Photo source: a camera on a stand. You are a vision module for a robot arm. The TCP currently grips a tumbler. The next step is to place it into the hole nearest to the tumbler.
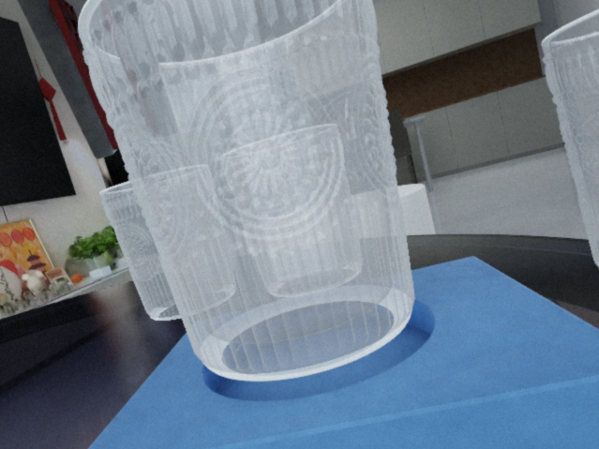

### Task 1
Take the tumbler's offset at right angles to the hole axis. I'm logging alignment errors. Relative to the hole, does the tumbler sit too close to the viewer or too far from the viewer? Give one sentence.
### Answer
It sits too close to the viewer.
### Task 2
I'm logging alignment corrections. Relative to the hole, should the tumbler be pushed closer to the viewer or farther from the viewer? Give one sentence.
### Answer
It should be pushed farther from the viewer.
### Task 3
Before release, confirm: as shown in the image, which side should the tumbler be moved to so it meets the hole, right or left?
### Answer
Right
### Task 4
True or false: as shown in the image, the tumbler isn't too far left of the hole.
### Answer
False
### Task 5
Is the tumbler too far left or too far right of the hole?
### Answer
left
